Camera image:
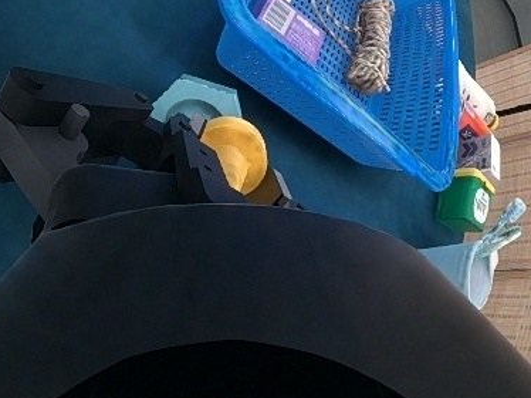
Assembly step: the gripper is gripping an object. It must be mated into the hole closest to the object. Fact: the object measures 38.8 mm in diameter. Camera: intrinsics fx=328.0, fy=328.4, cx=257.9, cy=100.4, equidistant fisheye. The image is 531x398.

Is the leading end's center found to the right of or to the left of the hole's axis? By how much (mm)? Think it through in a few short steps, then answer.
Leading end at (228, 151), hole at (193, 132)
Gap along the axis ≈ 29.1 mm
Pushed straight in, it lands at (231, 133)
Its miss has a component of 36.1 px to the right
Scale that way ≈ 1.64 px/mm
Offset = 36.1 / 1.64 = 22.0 mm
Final answer: right, 22.0 mm

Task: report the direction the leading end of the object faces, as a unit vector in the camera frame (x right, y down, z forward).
[-0.03, -0.21, 0.98]

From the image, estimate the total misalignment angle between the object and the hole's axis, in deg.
1 deg
